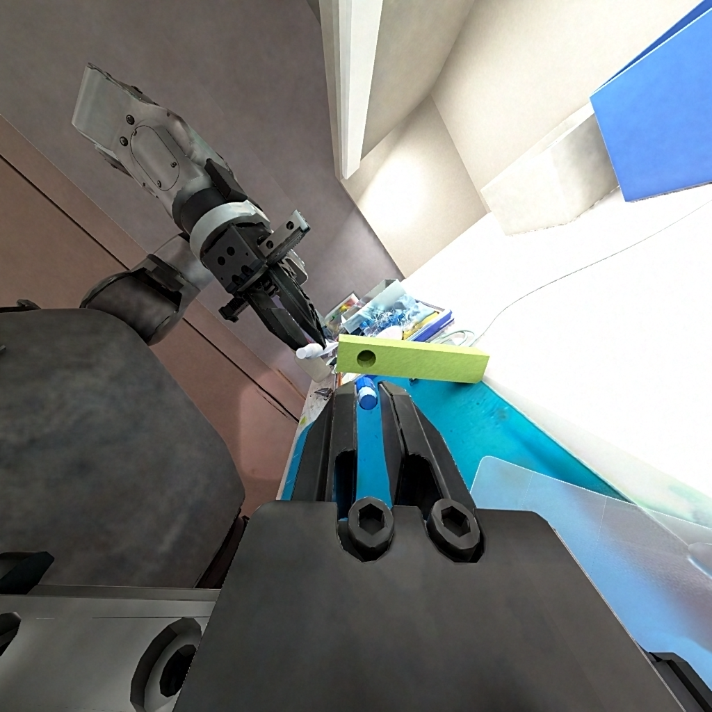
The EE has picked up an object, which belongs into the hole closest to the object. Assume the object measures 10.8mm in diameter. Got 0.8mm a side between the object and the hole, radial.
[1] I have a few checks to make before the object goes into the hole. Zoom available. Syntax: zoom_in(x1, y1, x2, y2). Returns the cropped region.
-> zoom_in(320, 330, 430, 440)
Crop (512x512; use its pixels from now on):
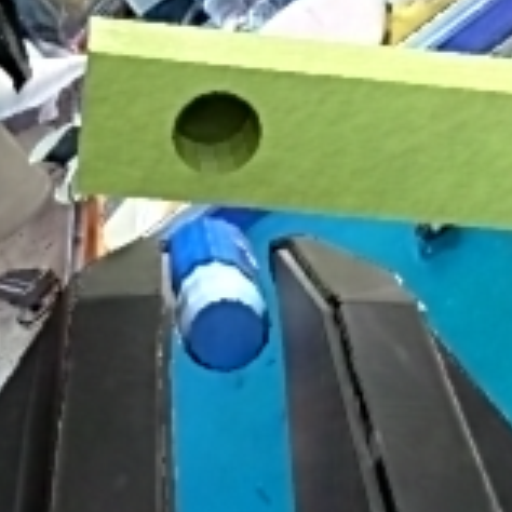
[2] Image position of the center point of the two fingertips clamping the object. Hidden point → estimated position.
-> (220, 253)
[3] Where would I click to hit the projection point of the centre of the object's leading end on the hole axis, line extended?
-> (242, 222)
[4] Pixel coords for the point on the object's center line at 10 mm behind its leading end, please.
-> (215, 295)
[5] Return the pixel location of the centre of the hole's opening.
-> (217, 133)
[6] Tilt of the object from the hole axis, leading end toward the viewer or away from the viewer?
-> away
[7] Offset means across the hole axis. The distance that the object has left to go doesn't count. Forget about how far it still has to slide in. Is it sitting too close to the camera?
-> No
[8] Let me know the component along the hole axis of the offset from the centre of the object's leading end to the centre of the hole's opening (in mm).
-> 27.7
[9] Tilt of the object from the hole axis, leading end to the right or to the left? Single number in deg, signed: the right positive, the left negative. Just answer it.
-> -2
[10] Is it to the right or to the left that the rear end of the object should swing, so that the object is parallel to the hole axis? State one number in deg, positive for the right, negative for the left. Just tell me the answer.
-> -2
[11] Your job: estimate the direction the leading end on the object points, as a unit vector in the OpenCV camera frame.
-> [-0.07, -0.23, 0.97]
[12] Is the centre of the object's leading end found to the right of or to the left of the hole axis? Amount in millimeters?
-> 5.1 mm left
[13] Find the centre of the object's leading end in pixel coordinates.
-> (205, 261)
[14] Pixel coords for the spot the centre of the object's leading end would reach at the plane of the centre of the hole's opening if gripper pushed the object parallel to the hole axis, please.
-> (187, 166)
